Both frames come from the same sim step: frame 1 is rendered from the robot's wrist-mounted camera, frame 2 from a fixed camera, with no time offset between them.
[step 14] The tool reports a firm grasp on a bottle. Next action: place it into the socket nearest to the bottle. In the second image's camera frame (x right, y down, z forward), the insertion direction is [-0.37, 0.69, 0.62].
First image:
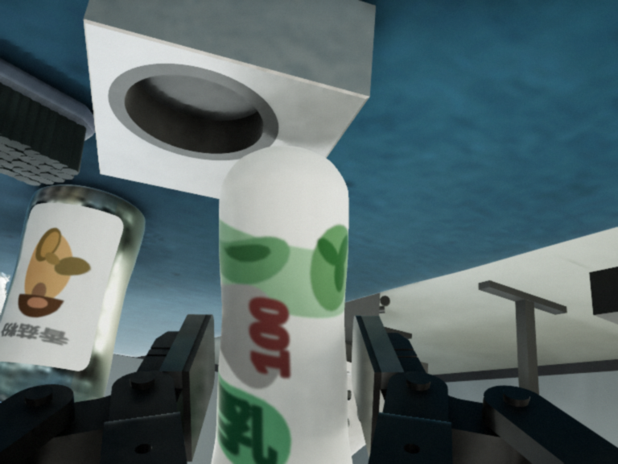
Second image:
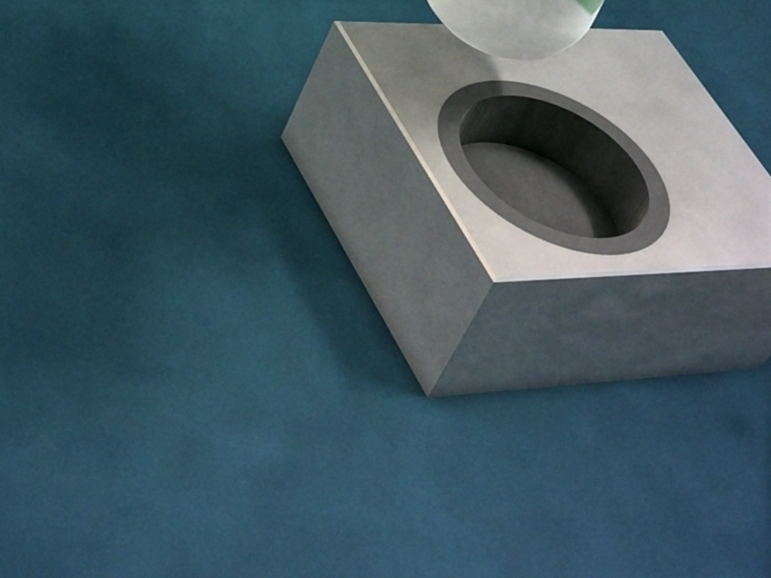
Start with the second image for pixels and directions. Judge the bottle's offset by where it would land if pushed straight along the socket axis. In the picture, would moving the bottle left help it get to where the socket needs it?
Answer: No
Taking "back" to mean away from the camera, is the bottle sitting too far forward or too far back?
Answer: too far back
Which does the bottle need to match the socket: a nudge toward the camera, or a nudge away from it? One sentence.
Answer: It needs a nudge toward the camera.
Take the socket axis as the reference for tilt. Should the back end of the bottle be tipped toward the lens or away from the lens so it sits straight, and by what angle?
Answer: Toward the lens, 11°
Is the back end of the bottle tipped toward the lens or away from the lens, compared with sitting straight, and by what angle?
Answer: Away from the lens, 11°
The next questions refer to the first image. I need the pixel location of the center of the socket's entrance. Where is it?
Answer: [195, 118]
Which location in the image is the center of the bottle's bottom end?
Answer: [284, 156]
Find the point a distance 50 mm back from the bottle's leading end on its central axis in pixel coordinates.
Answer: [283, 334]
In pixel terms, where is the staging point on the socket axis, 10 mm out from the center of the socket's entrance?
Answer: [189, 148]
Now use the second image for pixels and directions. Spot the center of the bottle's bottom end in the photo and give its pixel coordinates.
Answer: [482, 34]
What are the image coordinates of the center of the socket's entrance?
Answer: [555, 164]
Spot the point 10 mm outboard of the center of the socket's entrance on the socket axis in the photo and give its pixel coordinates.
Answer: [576, 126]
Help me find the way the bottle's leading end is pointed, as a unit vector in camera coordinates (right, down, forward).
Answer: [-0.41, 0.79, 0.46]
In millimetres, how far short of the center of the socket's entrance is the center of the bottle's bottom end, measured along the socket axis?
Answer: 10.4 mm
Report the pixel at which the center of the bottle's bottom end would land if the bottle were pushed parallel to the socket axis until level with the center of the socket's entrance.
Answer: [461, 74]
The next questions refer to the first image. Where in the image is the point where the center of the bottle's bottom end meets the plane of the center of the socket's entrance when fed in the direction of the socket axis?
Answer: [288, 125]
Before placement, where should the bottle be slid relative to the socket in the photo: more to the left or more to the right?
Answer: It should be slid more to the left.
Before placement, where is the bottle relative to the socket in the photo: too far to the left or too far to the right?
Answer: It's too far to the right.
